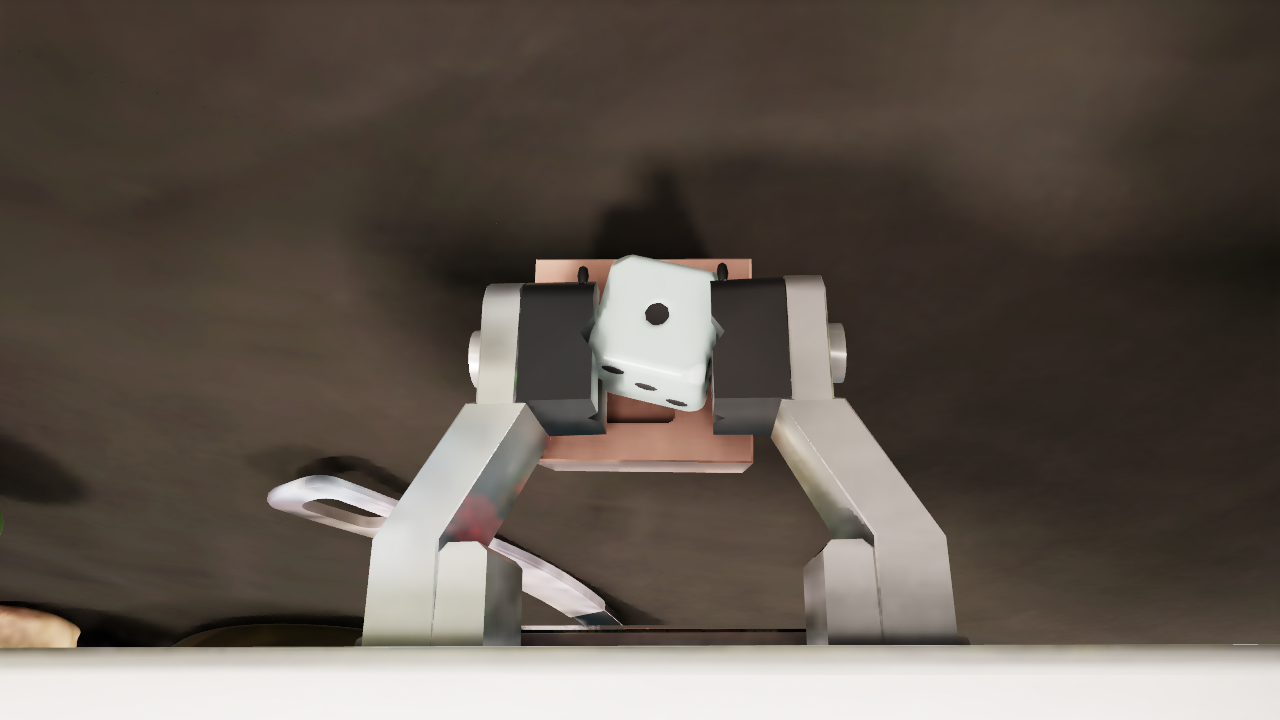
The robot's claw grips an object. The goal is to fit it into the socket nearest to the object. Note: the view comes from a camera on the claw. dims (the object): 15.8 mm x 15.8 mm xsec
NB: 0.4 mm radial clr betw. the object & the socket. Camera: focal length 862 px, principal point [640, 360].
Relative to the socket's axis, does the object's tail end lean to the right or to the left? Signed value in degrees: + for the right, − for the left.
-0.9

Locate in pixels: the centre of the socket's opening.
[622, 369]

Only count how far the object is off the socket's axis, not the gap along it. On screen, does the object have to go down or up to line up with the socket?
Down

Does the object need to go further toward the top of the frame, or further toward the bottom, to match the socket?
Further toward the bottom

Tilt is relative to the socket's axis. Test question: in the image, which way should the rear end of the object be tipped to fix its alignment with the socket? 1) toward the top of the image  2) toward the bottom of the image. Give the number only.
2

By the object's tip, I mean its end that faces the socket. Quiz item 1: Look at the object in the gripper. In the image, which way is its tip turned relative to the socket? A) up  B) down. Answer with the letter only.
B

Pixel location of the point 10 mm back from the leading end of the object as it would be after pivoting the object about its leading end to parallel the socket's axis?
[660, 340]

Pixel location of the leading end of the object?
[662, 354]

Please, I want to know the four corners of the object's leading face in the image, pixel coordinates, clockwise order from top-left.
[625, 294], [727, 317], [702, 417], [596, 392]

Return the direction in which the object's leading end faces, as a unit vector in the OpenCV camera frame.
[0.07, 0.33, 0.94]

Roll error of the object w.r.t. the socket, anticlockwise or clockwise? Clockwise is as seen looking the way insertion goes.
clockwise

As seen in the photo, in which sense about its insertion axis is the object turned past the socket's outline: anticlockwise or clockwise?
clockwise

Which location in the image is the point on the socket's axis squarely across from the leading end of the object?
[618, 360]

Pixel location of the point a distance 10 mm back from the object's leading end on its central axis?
[659, 329]

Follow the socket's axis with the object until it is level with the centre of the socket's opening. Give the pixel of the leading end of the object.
[664, 363]

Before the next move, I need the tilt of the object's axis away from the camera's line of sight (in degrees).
19.9

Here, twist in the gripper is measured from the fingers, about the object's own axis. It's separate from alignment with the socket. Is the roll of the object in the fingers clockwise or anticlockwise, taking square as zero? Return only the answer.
clockwise
